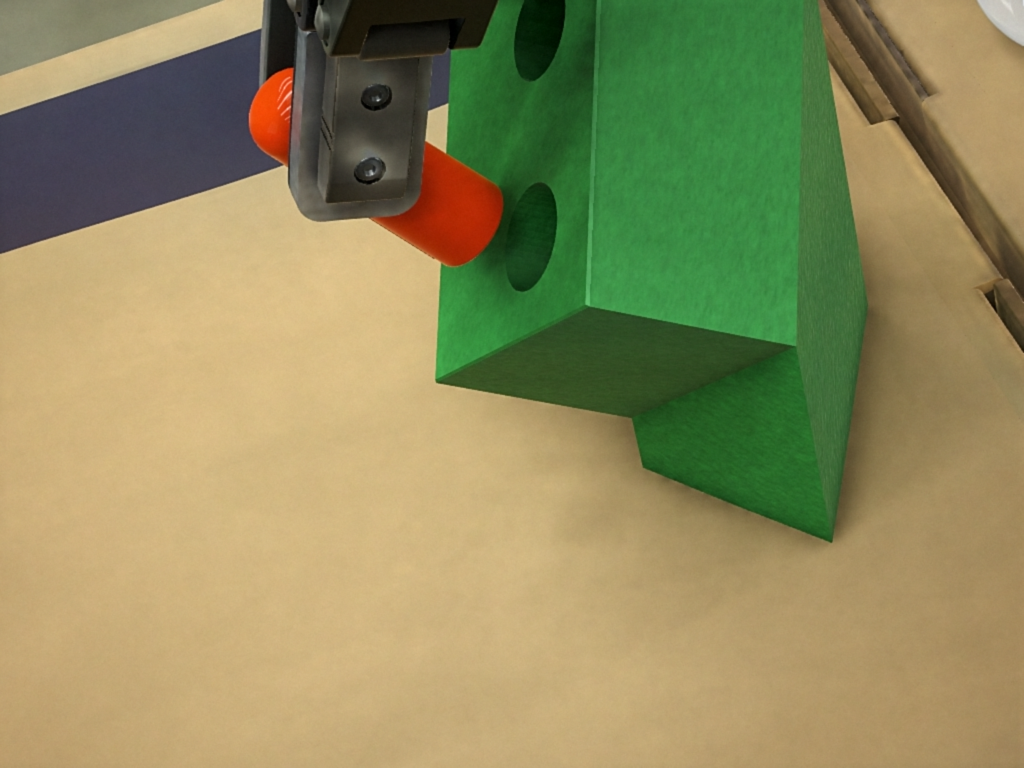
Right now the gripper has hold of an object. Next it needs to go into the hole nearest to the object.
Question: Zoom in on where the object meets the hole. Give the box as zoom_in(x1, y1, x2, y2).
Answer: zoom_in(110, 0, 640, 530)
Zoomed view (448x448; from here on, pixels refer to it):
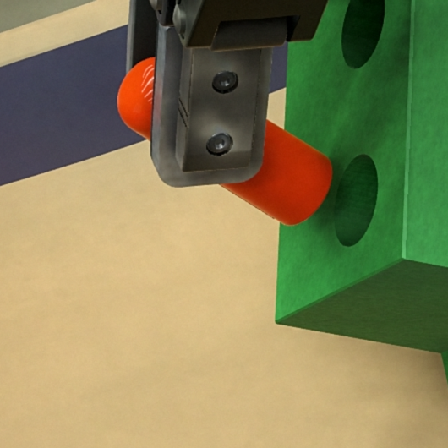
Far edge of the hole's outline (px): x=335, y=196
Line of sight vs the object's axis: 57°
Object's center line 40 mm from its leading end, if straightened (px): x=128, y=154
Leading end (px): x=305, y=190
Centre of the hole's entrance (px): x=355, y=200
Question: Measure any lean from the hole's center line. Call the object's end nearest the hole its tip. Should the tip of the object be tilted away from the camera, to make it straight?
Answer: No
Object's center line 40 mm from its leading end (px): x=162, y=101
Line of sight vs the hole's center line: 64°
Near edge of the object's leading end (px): x=327, y=196
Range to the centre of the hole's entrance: 64.4 cm
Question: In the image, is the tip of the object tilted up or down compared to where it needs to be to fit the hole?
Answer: down
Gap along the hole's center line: 8 mm
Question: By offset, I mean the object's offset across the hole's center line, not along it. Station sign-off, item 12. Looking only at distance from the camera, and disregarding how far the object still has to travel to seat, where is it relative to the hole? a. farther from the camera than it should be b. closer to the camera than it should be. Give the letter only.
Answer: a
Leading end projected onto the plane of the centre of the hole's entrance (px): x=339, y=197
